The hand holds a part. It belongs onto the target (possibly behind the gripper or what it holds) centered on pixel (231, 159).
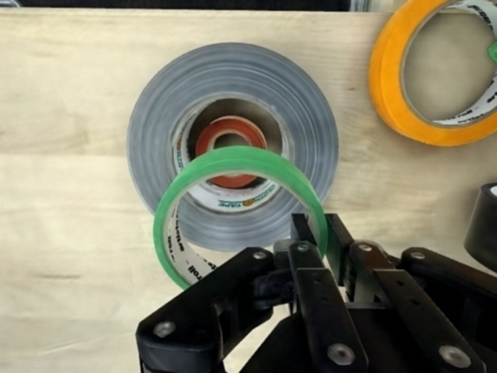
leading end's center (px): (241, 218)
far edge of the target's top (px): (212, 251)
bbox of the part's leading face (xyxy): [165, 145, 319, 279]
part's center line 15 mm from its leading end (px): (240, 232)
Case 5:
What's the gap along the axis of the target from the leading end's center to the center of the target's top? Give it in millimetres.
Can't tell exactly when looking along the axis: roughly 25 to 46 mm. A side view would settle it.
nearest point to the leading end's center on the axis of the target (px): (227, 171)
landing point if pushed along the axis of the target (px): (244, 201)
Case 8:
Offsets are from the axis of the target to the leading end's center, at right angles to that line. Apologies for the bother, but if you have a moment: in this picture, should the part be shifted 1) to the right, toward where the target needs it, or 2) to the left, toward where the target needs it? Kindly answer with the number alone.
2
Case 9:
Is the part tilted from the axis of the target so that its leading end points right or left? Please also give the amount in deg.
1° left
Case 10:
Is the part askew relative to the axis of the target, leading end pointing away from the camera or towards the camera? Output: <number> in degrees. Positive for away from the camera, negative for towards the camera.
-4
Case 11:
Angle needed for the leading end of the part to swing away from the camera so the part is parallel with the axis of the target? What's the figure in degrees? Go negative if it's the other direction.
4
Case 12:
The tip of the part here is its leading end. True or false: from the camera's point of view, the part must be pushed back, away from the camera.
False
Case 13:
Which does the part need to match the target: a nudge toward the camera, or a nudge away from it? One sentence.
It needs a nudge toward the camera.
